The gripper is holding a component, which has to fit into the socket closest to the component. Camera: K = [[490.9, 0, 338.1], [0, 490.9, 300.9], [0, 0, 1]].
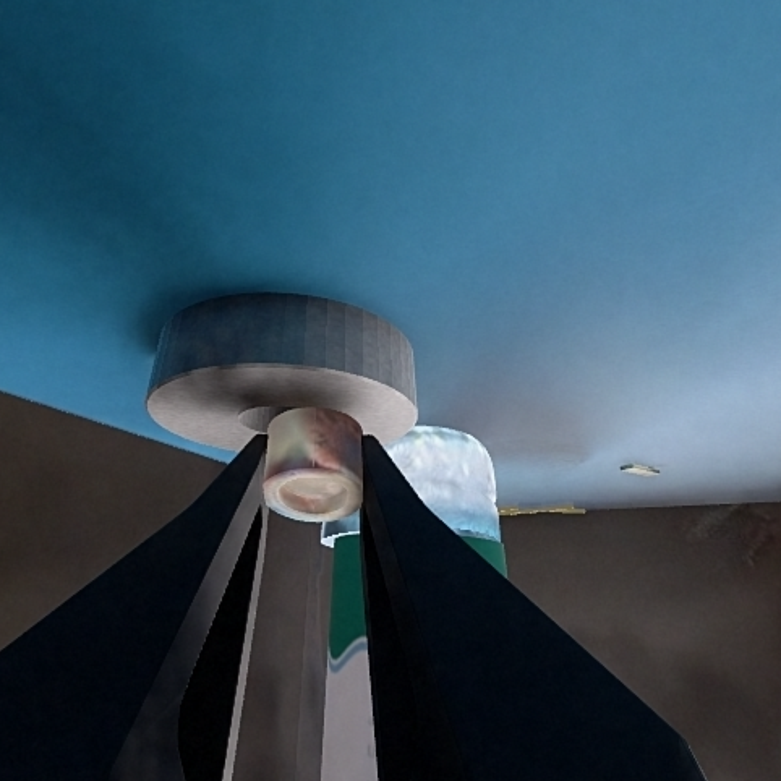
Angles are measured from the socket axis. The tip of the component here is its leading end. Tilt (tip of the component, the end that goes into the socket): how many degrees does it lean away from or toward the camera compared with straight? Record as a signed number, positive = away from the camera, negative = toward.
14°
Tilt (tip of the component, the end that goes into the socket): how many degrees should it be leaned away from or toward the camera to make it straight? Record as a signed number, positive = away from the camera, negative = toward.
-14°
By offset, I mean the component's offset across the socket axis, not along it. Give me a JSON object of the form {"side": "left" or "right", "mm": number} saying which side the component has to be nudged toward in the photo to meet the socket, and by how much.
{"side": "left", "mm": 7.8}
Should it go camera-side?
No.
